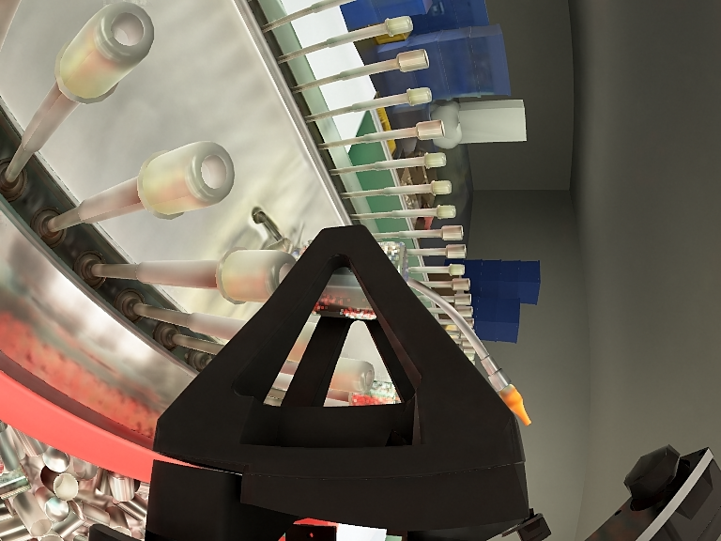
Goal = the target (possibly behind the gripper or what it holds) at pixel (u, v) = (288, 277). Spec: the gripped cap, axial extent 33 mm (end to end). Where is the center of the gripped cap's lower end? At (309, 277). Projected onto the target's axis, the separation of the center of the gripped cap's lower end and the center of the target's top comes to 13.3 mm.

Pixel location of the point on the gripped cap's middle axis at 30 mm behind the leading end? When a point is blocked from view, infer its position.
(397, 281)
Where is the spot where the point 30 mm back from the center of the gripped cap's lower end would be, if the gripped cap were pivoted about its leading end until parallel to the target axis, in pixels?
(392, 281)
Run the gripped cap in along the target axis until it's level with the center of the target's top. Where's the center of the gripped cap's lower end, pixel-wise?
(279, 275)
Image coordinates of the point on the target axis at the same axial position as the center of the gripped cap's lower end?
(318, 278)
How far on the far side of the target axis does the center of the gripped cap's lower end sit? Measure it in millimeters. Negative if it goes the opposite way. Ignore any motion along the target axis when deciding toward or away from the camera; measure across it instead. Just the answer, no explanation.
-5.5
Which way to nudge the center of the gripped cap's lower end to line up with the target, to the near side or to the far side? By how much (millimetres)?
Far side, 5.5 mm
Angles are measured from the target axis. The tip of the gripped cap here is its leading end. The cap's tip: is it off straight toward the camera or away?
Toward, by 13°.
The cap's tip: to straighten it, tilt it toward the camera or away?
Away, by 13°.
